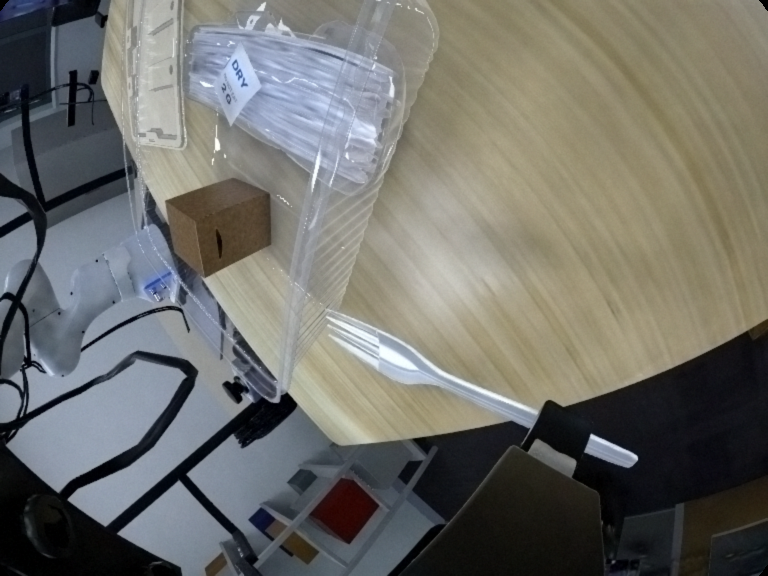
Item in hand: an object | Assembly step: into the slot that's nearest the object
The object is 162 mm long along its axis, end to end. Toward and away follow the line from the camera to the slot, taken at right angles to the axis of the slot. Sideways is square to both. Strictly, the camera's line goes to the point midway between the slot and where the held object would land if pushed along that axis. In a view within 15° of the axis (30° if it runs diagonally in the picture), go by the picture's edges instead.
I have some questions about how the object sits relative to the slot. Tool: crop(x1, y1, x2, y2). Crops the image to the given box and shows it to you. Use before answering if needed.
crop(110, 100, 490, 480)
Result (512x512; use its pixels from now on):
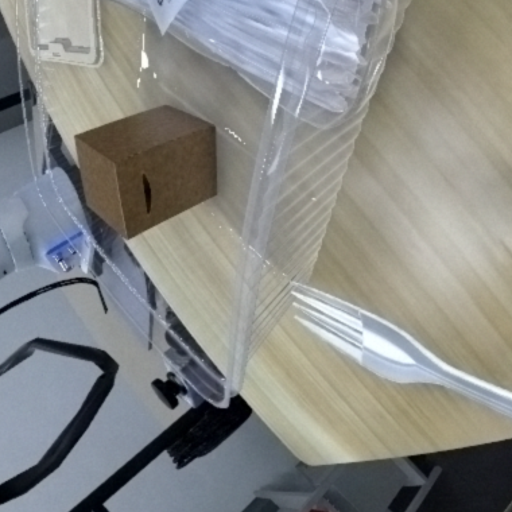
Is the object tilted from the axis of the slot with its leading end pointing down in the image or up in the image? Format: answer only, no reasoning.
Down
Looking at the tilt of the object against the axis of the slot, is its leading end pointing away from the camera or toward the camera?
Away
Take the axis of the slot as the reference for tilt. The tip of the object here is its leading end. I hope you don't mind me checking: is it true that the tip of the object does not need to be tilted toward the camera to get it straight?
No
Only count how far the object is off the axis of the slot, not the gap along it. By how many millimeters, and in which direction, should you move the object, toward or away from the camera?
16.1 mm away from the camera
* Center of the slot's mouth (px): (147, 193)
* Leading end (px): (292, 298)
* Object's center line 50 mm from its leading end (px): (396, 352)
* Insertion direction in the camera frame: [-0.83, -0.43, 0.36]
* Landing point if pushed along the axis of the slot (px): (126, 187)
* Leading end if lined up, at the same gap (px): (311, 298)
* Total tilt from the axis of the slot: 12°
